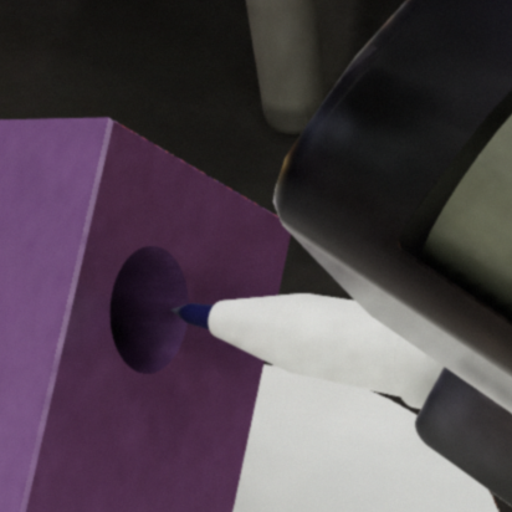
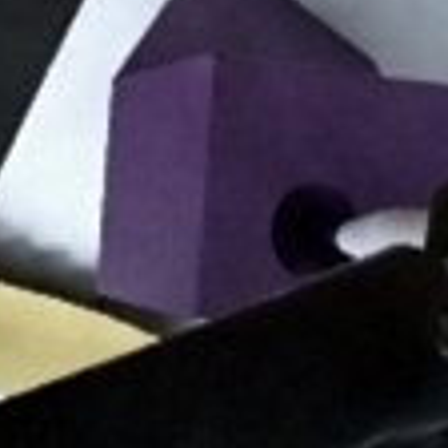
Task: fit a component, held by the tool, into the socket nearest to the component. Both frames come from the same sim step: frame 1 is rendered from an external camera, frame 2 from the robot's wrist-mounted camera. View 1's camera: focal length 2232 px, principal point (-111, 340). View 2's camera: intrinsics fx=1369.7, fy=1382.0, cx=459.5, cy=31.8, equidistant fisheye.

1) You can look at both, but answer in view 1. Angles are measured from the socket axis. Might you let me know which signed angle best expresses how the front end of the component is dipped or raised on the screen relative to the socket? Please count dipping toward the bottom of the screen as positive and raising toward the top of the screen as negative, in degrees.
-6°

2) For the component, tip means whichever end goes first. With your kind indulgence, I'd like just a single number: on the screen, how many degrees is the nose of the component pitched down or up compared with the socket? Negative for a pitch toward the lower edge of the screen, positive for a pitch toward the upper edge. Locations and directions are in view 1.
+6°

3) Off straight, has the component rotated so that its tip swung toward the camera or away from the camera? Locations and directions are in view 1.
Away from the camera

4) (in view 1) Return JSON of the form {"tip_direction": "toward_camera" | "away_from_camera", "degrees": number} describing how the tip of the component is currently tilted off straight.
{"tip_direction": "away_from_camera", "degrees": 2}

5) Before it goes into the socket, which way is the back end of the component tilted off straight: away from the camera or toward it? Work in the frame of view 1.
The back end is tilted 2° toward the camera.
